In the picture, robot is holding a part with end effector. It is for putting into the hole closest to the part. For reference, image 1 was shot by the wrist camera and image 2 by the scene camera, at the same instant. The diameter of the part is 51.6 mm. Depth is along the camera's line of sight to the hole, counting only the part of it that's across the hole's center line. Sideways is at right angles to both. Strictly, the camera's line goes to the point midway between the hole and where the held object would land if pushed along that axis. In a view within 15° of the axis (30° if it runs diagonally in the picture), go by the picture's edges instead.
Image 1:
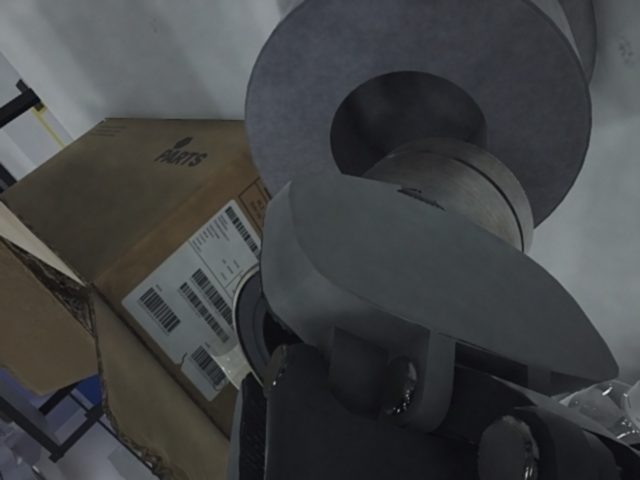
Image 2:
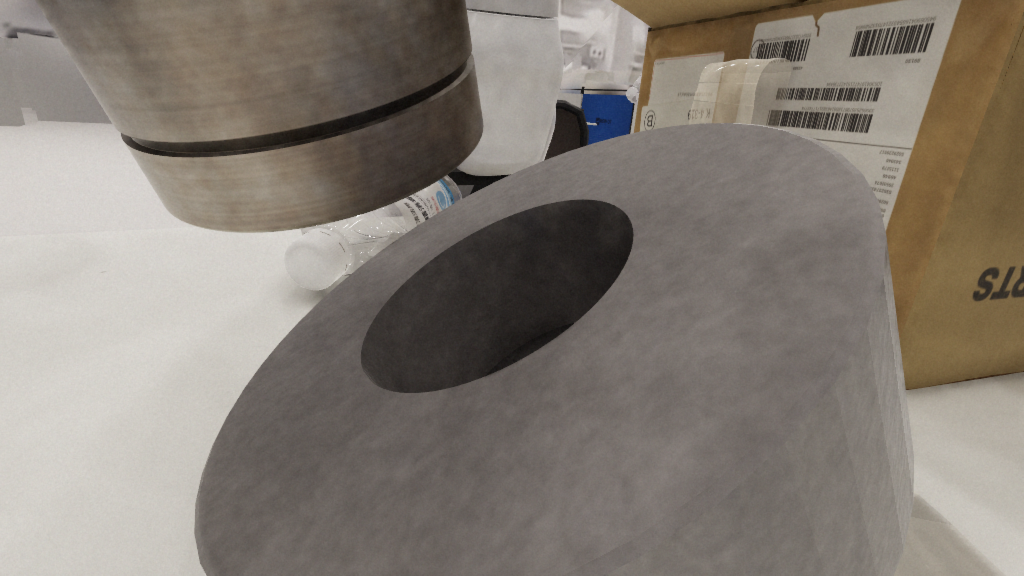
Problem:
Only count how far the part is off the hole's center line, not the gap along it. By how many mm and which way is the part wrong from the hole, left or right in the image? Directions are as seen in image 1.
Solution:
14 mm right

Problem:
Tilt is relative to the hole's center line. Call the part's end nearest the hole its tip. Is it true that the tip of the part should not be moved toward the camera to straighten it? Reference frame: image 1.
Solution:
No

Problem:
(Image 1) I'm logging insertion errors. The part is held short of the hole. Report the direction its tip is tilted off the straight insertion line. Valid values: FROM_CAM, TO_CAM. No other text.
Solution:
FROM_CAM

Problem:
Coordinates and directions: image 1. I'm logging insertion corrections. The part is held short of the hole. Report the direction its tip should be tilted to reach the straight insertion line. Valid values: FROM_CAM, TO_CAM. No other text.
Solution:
TO_CAM

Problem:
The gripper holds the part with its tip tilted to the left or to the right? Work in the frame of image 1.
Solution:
The tip is tilted to the right.

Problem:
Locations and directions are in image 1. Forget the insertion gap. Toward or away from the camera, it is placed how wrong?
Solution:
Too far away from the camera

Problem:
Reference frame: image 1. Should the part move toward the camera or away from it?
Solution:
toward
